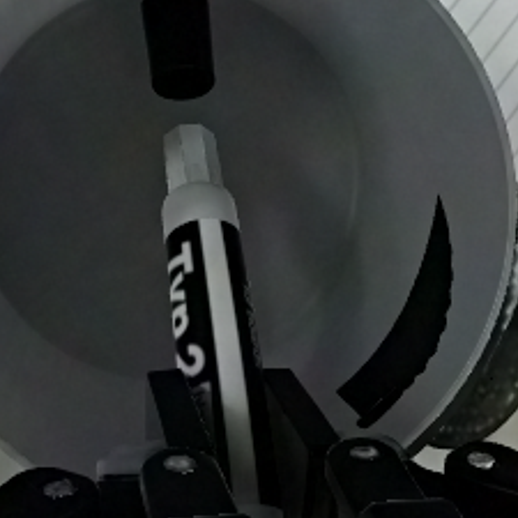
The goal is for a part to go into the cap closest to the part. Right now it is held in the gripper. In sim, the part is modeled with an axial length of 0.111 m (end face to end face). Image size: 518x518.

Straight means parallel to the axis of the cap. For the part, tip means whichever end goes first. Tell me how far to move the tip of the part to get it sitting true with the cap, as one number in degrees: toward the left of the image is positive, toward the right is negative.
-2°
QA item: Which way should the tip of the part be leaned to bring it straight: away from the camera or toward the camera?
The tip should be leaned 13° toward the camera.
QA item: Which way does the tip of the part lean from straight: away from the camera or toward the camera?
The tip leans 13° away from the camera.
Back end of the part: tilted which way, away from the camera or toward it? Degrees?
Toward the camera, 13°
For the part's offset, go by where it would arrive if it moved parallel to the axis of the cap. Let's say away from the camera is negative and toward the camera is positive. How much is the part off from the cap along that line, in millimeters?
-3.7 mm
